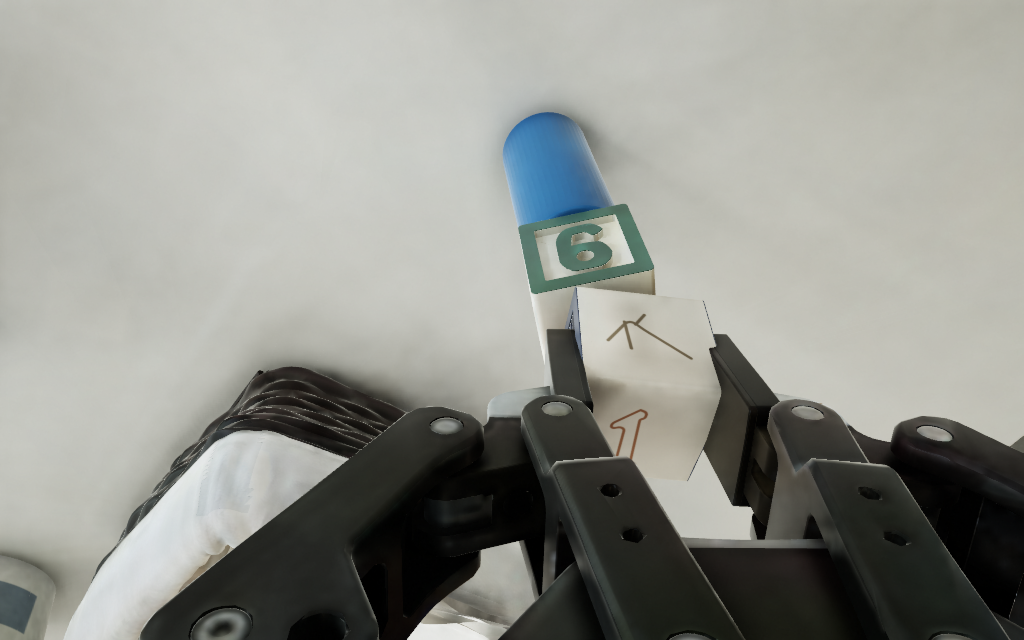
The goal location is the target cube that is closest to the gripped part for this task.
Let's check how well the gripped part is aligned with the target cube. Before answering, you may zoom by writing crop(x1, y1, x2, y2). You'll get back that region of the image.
crop(550, 240, 820, 510)
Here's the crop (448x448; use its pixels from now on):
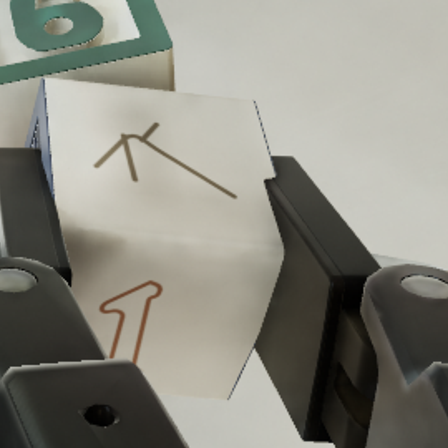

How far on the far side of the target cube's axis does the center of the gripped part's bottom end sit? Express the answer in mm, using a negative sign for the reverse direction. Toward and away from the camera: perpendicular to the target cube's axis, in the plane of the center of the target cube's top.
2.4

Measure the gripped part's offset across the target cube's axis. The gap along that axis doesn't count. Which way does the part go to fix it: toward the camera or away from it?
Toward the camera, 2.4 mm.

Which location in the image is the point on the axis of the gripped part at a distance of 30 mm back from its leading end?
(151, 321)

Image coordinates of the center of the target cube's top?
(81, 148)

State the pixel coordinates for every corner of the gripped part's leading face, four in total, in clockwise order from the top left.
(42, 73), (254, 96), (195, 244), (3, 226)

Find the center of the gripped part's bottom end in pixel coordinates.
(123, 164)

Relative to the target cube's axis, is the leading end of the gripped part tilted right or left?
right

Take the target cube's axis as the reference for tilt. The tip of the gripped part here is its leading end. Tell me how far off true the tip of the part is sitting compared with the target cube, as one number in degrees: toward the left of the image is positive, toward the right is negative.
-6.1°

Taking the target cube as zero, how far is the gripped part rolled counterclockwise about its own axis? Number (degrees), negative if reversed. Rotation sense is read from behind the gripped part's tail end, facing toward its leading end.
-17.7

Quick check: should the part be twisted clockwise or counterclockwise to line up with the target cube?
counterclockwise

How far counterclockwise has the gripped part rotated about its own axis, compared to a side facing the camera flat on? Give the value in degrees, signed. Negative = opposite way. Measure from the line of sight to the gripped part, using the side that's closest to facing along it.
-21.2

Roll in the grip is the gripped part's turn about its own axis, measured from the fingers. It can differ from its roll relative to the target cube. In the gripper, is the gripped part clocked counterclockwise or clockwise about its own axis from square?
clockwise

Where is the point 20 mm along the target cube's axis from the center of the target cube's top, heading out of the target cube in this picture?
(111, 244)

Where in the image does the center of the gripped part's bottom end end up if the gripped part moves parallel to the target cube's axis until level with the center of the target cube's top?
(117, 148)

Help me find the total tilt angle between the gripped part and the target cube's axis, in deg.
6.4°
